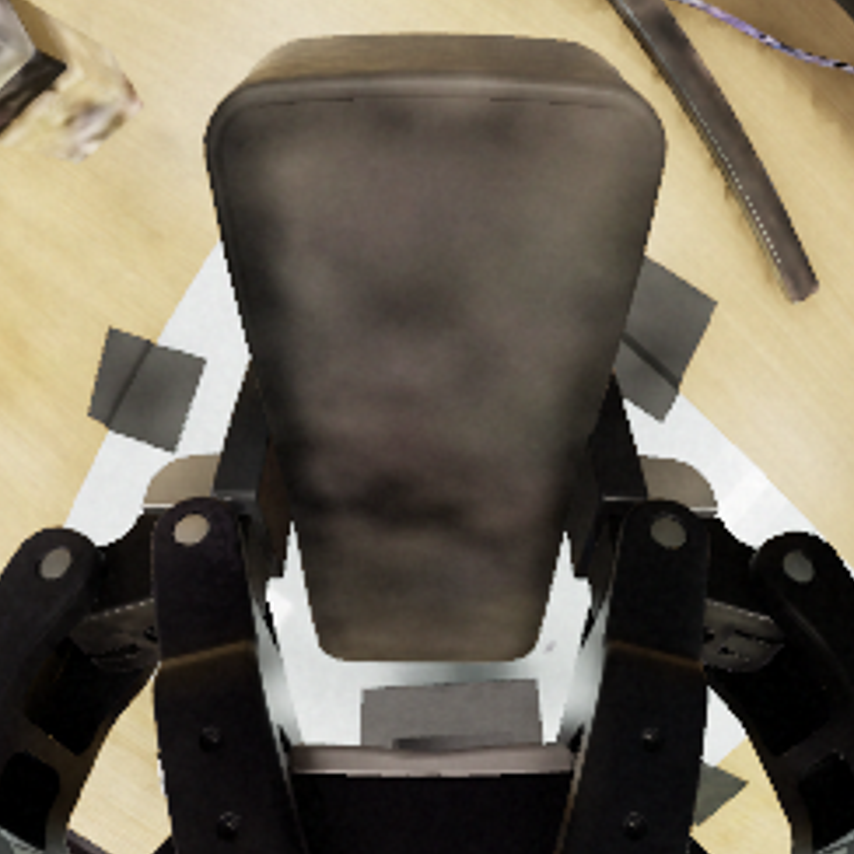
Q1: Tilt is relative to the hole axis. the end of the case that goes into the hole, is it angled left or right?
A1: left
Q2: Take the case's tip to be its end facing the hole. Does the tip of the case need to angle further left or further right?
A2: Further right
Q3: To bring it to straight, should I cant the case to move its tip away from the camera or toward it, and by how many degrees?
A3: Tip toward the camera, 2°
